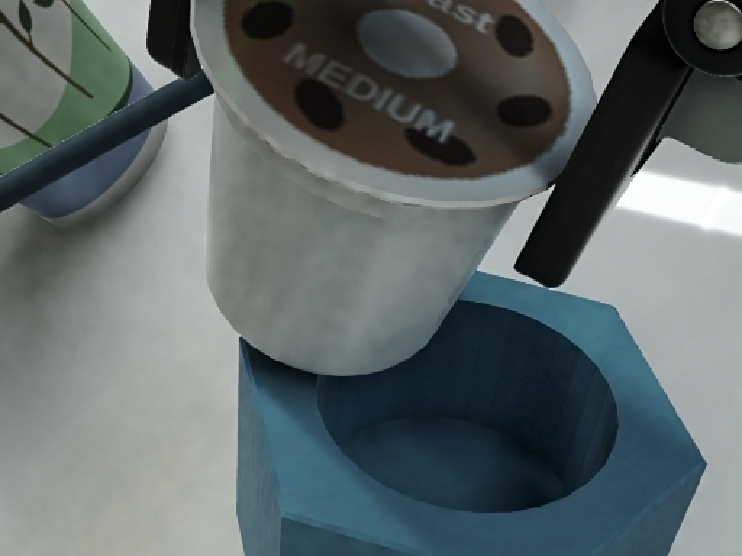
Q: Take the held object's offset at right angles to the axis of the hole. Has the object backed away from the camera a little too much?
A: Yes
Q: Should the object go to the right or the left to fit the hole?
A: It should go to the right.
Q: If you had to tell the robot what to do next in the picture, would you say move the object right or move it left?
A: I'd say move it right.
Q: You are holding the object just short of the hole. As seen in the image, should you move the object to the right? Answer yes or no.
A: Yes
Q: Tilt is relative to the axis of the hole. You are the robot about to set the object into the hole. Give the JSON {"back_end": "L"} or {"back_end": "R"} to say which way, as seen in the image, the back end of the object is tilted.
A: {"back_end": "R"}
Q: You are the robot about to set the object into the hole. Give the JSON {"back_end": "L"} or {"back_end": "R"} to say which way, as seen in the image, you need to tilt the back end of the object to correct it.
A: {"back_end": "L"}
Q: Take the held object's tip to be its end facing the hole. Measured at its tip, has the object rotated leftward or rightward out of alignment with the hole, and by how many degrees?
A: Leftward, 10°
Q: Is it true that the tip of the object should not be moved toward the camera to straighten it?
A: No
